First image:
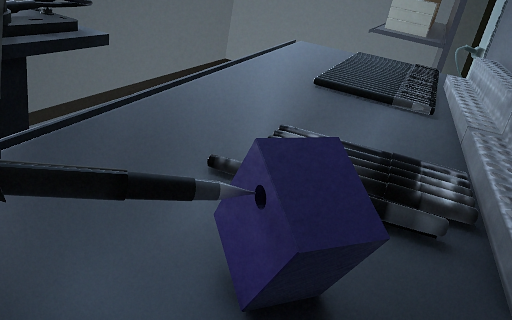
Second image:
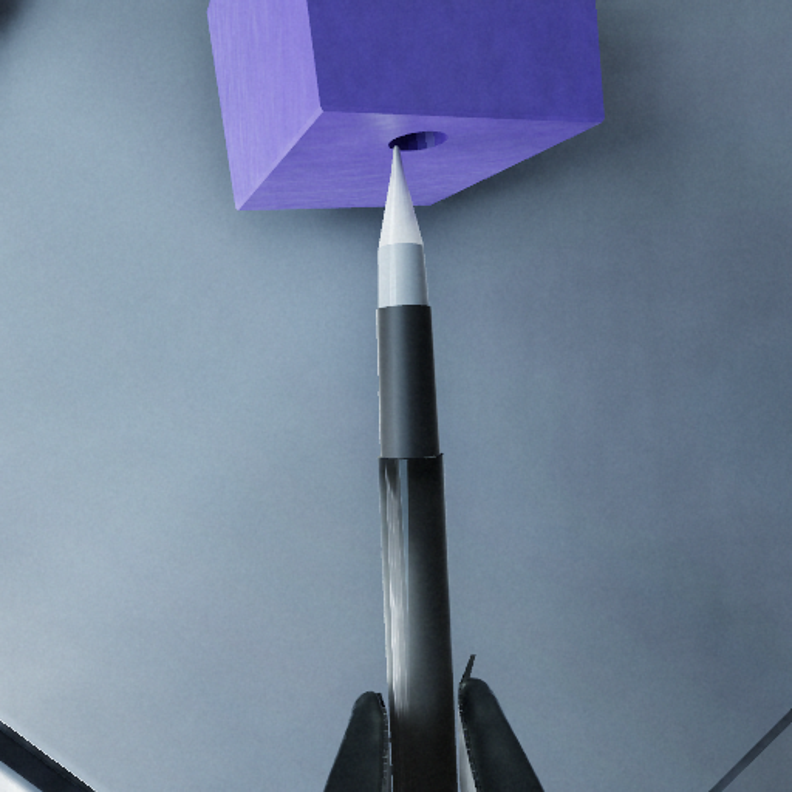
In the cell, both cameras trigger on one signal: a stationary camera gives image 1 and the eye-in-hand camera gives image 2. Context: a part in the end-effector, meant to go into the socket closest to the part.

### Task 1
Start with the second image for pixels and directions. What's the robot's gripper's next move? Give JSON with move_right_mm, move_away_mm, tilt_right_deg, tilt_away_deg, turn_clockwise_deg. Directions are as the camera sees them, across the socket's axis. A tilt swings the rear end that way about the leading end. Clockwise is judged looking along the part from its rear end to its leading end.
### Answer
{"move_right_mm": 3.3, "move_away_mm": -0.1, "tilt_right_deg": 4, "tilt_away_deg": 6, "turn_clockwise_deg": 0}
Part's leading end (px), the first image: [255, 193]
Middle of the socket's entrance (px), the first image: [260, 197]
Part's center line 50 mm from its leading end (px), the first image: [111, 184]
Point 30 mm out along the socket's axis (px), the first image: [178, 204]
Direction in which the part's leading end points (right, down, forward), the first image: [0.89, 0.09, 0.44]
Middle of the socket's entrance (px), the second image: [418, 141]
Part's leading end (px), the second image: [396, 147]
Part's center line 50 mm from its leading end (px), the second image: [411, 481]
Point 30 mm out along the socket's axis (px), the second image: [440, 343]
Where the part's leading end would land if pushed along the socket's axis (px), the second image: [396, 144]
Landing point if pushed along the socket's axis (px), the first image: [256, 193]
